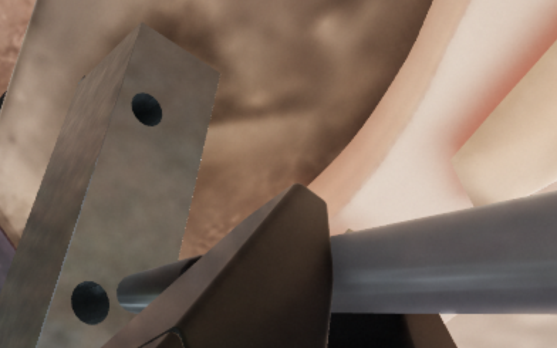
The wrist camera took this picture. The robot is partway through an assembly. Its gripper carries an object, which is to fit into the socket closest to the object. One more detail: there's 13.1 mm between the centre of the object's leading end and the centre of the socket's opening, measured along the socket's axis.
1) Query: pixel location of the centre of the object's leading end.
(133, 293)
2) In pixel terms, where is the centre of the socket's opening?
(90, 302)
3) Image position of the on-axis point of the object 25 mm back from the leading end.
(170, 290)
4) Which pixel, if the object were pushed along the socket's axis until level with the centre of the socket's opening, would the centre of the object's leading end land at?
(103, 303)
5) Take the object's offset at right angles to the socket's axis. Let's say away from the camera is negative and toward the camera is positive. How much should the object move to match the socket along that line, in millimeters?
+3 mm
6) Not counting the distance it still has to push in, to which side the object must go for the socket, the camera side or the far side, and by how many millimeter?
To the camera side, 3 mm.
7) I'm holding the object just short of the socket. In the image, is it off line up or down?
down
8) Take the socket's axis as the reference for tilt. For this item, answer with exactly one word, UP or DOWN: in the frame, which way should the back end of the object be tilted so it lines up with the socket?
UP
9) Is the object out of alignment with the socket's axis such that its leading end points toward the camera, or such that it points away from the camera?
away
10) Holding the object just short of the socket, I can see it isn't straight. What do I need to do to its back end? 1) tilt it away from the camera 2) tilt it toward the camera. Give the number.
1
